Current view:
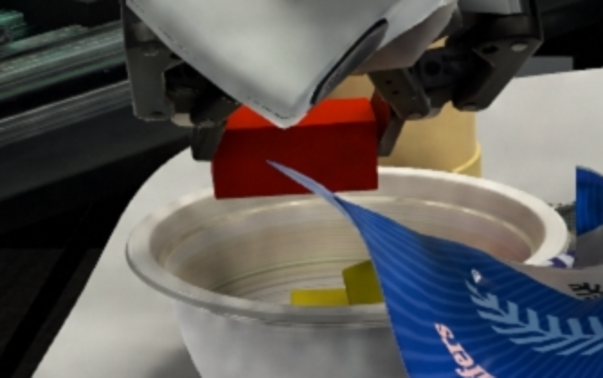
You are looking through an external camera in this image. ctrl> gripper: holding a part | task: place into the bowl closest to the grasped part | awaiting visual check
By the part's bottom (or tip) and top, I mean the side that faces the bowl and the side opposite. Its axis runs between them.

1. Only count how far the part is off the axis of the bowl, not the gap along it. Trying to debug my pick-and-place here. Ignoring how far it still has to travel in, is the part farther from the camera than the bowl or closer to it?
Farther
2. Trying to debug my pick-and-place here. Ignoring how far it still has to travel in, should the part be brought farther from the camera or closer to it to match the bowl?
Closer
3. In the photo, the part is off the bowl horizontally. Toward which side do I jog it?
The right side
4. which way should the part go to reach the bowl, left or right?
right
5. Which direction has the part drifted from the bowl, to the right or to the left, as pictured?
It has drifted to the left.
